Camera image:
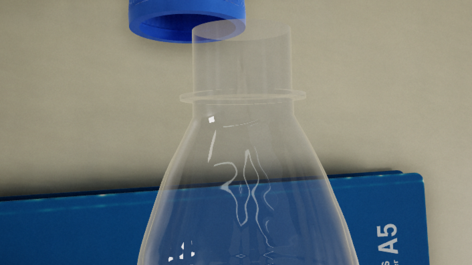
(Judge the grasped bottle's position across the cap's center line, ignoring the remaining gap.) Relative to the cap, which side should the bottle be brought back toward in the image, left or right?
Left

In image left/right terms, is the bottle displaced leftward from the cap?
No

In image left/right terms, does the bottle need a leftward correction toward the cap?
Yes

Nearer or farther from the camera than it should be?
nearer

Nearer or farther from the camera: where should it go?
farther

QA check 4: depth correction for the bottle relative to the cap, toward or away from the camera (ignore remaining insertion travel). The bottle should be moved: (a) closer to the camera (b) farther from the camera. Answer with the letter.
b

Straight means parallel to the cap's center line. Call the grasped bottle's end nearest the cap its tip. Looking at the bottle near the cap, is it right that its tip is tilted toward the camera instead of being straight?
Yes
